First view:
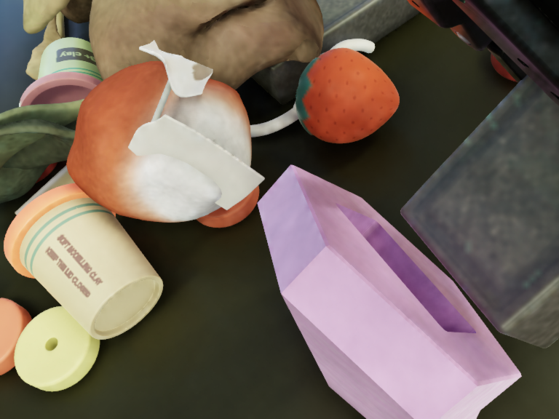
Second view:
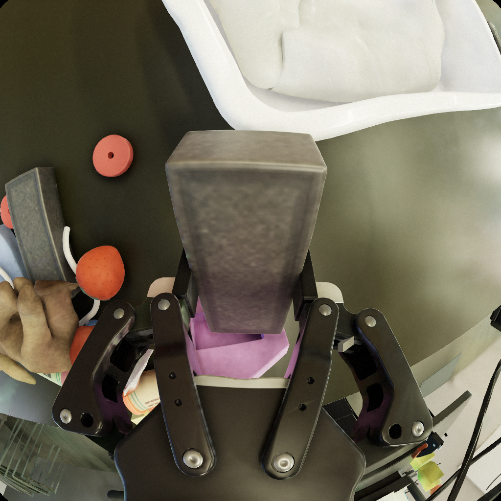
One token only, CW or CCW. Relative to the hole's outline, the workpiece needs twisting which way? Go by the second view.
CCW
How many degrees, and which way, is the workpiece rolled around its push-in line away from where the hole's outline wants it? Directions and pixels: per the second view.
13° clockwise.
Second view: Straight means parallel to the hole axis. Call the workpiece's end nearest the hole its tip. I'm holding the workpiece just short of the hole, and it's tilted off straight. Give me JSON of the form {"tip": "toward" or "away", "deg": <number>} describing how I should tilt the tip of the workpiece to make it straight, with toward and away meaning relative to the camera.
{"tip": "toward", "deg": 3}
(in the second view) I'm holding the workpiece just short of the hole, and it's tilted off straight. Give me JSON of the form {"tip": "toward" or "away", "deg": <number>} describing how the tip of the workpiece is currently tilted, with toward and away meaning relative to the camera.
{"tip": "away", "deg": 3}
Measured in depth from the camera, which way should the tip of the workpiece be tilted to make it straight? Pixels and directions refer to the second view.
Toward the camera
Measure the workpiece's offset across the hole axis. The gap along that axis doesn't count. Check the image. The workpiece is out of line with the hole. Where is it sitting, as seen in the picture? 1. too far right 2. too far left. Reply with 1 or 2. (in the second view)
1
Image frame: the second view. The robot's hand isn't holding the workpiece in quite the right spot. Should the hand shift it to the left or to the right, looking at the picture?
It should shift it to the left.
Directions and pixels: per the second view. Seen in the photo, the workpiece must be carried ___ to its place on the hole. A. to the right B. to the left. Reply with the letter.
B
